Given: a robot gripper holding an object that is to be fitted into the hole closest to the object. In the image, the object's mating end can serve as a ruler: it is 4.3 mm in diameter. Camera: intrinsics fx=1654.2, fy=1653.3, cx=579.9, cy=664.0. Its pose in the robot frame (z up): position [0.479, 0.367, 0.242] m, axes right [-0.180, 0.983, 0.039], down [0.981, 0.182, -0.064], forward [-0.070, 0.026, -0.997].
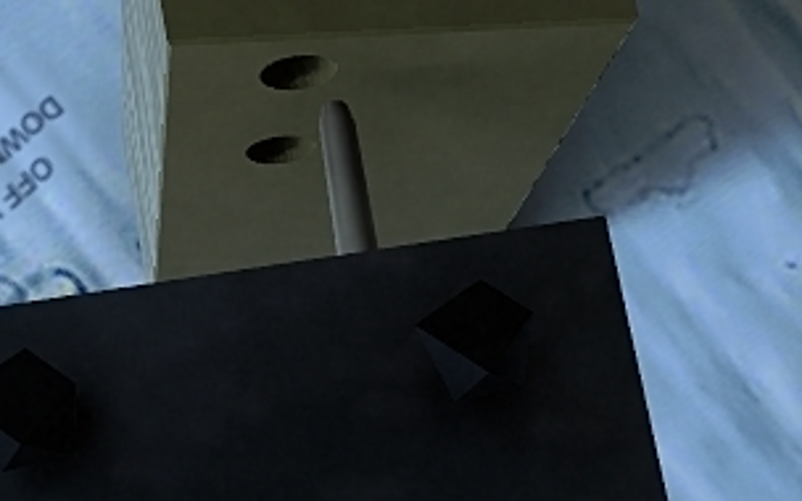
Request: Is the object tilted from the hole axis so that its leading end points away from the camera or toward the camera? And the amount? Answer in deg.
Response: Away, 7 degrees

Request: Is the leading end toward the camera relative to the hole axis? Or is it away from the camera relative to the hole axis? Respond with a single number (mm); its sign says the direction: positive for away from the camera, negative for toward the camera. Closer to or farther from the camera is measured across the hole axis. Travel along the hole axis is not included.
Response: 2

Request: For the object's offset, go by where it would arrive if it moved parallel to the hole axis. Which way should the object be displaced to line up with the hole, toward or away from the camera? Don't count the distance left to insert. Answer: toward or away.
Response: toward

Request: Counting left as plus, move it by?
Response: 3 mm

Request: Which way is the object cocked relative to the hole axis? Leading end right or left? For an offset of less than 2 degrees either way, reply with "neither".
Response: neither

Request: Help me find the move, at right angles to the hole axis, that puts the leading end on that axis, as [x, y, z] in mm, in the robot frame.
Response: [1.0, -2.7, 1.8]

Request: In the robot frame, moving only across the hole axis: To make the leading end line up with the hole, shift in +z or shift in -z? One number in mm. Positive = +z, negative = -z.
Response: 2
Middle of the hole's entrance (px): (298, 73)
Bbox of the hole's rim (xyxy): [259, 55, 336, 90]
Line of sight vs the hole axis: 66 degrees
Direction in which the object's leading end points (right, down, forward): [-0.17, -0.97, 0.18]
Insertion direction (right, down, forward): [-0.18, -0.98, 0.06]
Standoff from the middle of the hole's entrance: 3 mm
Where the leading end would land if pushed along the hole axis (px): (329, 76)
